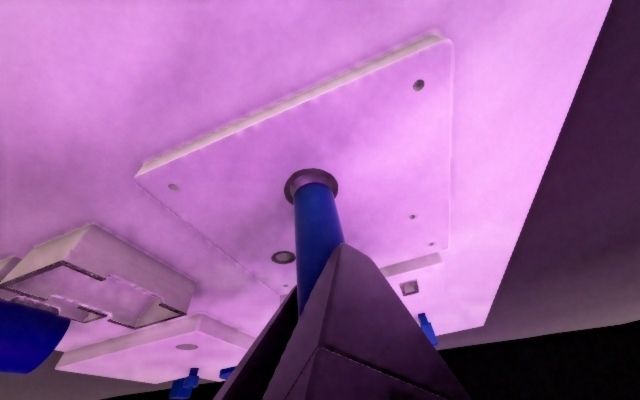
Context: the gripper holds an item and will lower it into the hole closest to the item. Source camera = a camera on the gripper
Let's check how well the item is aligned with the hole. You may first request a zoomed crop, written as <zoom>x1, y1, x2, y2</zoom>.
<zoom>220, 130, 390, 300</zoom>
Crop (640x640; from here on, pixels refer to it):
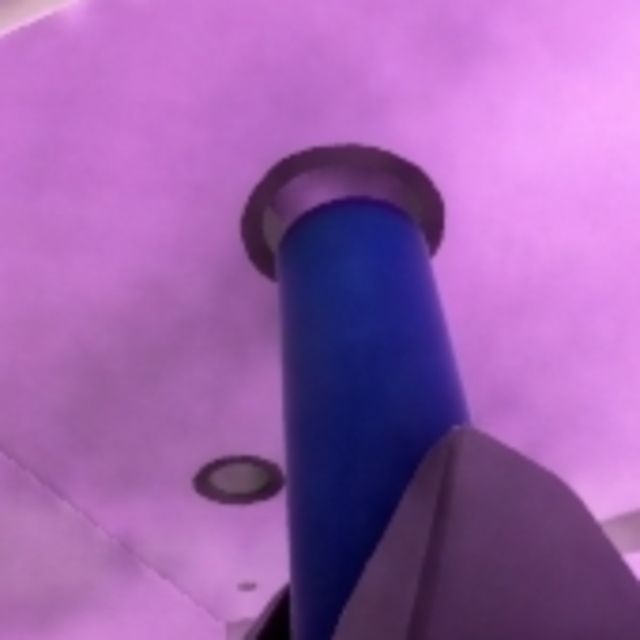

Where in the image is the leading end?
(351, 256)

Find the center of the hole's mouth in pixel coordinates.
(342, 228)

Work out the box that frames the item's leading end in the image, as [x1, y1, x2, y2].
[276, 194, 426, 312]

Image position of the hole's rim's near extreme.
(335, 163)

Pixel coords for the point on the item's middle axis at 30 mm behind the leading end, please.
(387, 488)

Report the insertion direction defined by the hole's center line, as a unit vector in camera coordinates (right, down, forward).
[-0.10, -0.68, 0.73]

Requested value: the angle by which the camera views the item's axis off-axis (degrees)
38.5 degrees

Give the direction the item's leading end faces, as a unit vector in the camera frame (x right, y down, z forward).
[-0.12, -0.62, 0.77]

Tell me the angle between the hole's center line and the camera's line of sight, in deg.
40.9 degrees

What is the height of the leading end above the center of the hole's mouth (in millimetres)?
2.5 mm

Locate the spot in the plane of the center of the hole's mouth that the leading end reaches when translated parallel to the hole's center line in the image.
(349, 240)

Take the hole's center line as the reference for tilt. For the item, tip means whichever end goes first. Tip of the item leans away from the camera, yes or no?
Yes

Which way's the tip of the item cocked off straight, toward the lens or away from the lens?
Away

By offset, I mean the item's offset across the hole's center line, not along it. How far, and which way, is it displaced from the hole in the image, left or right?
0.6 mm right

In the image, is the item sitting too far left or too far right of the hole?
Right

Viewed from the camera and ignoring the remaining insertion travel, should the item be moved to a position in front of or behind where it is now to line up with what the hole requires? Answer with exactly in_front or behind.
in_front

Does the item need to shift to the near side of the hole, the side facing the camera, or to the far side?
near

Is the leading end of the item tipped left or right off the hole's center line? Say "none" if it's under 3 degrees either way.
none

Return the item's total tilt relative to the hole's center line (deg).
4.6 degrees
